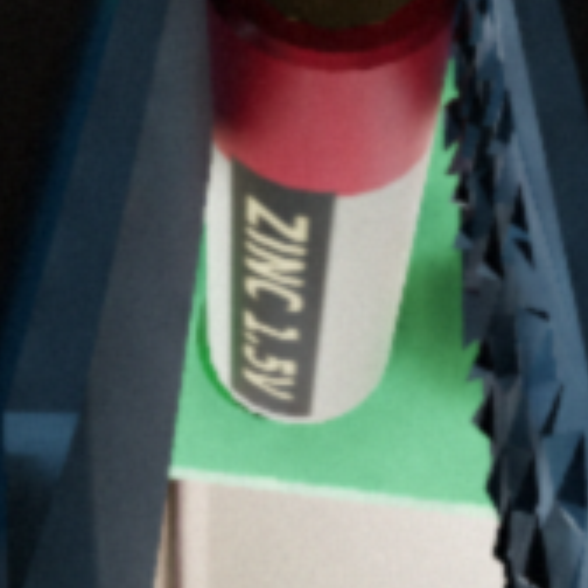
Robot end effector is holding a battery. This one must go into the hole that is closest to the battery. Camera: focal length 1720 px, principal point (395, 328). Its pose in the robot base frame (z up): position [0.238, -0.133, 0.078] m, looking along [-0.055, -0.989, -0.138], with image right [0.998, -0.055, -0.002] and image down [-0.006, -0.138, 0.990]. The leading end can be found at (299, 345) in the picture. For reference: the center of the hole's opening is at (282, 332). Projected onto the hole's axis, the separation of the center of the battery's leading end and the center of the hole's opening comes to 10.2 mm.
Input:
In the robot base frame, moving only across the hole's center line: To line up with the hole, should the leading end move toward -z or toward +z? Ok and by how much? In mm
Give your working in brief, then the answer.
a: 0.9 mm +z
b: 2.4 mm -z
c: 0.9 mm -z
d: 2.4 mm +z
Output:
Move to the right ≈ -2.5 mm, along [1.00, 0.00, 0.00]
Move toward the bottom of the picture ≈ -2.4 mm, along [0.00, 0.00, 1.00]
z: -2.5 × 0.0 + -2.4 × 1.0 = -2.4 mm
Answer: b

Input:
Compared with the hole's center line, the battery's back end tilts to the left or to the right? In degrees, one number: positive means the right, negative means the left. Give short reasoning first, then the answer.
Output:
Leading end at (299, 345)
30 mm back along its center line: (317, 145)
If it were straight, that would be at (244, 282)
The difference has a component of 67.9 px to the right
At about 16.12 px/mm, that's 67.9 / 16.12 = 4.2 mm
Its back end leans asin(4.2 / 30) = 8° that way, so its leading end points to the left
Answer: 8

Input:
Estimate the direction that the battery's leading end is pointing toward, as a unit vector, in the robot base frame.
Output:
[-0.14, -0.94, 0.30]

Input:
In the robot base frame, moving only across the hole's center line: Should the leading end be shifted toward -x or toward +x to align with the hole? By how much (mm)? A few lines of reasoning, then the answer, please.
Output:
Move to the right ≈ -2.5 mm, along [1.00, 0.00, 0.00]
Move toward the bottom of the picture ≈ -2.4 mm, along [0.00, 0.00, 1.00]
x: -2.5 × 1.0 + -2.4 × 0.0 = -2.5 mm
Answer: 2.5 mm -x

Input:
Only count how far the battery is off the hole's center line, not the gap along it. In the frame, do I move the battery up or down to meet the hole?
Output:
up

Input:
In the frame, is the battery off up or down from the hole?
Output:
down

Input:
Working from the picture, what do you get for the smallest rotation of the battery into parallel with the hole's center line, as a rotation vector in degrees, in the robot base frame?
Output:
[17, 0, 8]

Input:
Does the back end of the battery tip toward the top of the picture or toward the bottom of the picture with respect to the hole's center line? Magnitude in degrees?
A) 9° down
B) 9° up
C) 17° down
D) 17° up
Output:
D
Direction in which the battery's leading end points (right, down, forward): [-0.09, 0.43, 0.90]
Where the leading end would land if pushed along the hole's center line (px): (312, 361)
